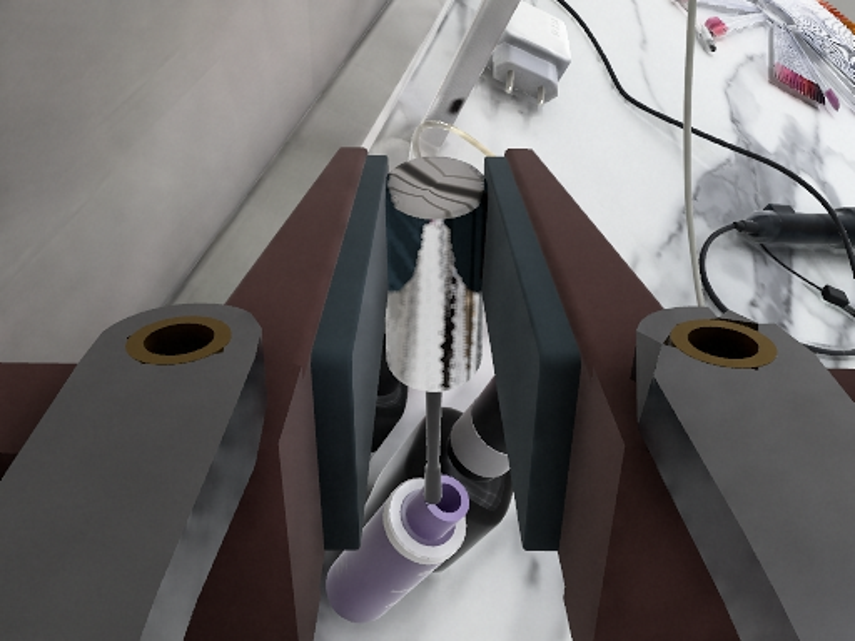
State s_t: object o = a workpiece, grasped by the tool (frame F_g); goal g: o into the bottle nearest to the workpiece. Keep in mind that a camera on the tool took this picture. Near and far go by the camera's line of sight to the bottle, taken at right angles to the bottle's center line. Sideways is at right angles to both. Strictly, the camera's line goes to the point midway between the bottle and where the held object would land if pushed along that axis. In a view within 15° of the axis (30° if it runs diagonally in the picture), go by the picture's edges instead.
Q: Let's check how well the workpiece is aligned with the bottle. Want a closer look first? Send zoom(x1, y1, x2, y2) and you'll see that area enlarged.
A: zoom(320, 410, 550, 640)
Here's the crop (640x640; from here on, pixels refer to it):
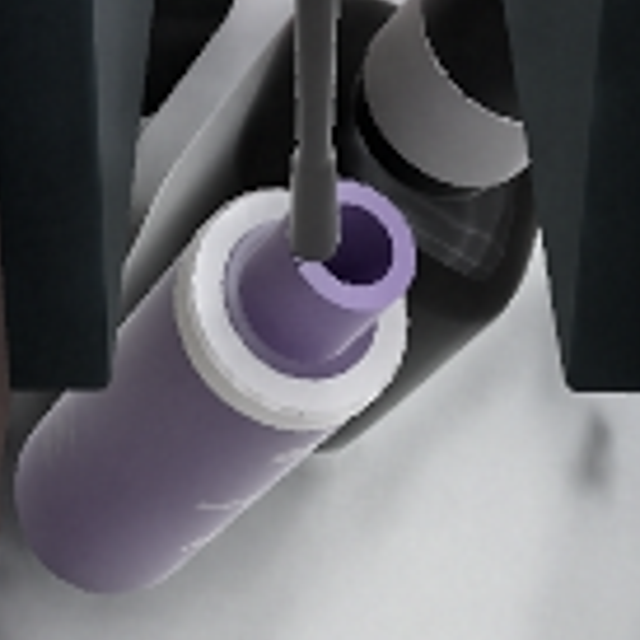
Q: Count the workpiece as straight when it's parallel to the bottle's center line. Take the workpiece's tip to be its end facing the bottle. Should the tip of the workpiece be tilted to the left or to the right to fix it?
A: The tip should be tilted to the left.
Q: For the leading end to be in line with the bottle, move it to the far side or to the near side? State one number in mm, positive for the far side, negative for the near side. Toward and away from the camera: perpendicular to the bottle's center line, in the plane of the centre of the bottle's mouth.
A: 4.1
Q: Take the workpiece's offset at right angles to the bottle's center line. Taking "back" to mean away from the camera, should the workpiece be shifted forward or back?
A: back
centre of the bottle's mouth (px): (353, 244)
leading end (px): (314, 240)
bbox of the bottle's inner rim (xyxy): [311, 203, 393, 286]
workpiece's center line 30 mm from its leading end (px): (315, 14)
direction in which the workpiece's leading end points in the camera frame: [0.00, 0.68, 0.73]
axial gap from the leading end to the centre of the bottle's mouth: 2.5 mm
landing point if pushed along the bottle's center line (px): (301, 253)
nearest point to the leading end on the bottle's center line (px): (365, 231)
